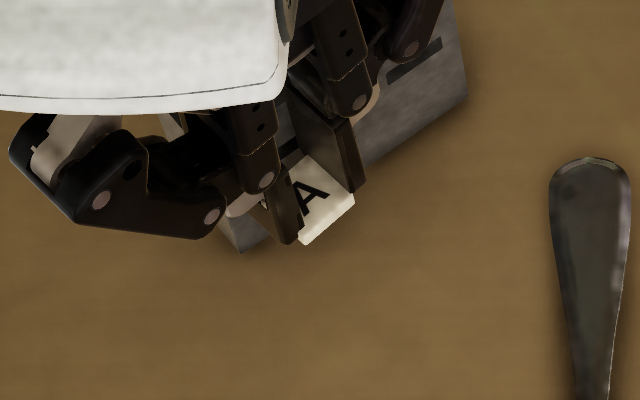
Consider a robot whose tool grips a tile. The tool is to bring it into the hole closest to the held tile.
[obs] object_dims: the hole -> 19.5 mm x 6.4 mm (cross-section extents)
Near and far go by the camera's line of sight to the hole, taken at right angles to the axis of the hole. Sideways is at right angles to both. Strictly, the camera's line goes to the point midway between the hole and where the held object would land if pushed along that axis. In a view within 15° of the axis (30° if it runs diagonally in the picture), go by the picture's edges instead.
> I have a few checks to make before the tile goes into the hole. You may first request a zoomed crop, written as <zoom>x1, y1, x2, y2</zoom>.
<zoom>170, 100, 360, 290</zoom>
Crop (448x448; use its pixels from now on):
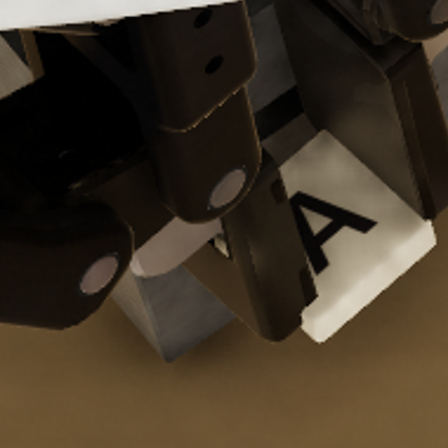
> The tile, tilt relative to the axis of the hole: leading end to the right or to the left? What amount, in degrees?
left, 6 degrees
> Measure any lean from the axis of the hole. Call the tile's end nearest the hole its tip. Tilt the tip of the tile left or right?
Right
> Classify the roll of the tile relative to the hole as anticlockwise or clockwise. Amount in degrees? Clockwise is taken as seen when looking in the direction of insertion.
0 degrees
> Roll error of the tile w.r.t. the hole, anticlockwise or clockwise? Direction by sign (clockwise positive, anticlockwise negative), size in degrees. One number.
0
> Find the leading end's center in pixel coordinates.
[270, 187]
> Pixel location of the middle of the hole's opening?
[297, 100]
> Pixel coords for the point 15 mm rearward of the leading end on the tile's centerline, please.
[355, 264]
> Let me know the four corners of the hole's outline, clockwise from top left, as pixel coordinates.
[226, 132], [360, 40], [368, 68], [235, 160]
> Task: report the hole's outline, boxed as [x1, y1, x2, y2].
[226, 40, 368, 160]
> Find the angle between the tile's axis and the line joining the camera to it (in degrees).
62 degrees
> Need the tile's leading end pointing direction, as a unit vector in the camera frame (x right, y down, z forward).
[-0.66, -0.60, 0.45]
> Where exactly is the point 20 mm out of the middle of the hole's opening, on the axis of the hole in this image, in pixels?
[395, 212]
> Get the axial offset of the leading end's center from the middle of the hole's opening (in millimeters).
7 mm
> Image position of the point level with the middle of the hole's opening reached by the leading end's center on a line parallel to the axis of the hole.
[236, 147]
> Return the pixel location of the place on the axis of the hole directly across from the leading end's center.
[332, 139]
